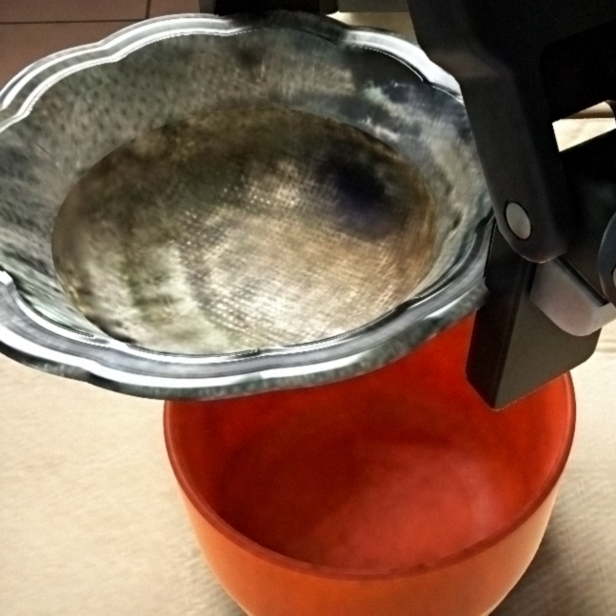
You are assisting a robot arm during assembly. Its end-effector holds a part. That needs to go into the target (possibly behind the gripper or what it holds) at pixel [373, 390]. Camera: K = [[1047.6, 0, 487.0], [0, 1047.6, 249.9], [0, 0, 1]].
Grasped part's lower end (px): (256, 293)
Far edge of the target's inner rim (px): (358, 252)
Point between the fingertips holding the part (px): (378, 240)
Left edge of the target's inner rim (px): (172, 407)
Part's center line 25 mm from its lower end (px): (242, 182)
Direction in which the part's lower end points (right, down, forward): [-0.07, 0.72, 0.69]
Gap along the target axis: 20 mm
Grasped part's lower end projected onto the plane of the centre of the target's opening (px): (264, 365)

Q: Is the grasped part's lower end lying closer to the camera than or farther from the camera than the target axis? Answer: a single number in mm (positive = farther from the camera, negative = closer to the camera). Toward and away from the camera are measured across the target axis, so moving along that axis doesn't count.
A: 8

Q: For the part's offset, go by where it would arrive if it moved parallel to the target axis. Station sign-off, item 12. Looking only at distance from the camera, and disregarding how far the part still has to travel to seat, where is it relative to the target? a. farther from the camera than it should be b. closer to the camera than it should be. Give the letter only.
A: a

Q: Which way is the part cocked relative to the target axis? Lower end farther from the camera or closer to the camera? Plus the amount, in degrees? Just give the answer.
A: Closer, 1°

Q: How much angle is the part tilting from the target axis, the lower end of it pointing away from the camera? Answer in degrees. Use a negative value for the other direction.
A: -1
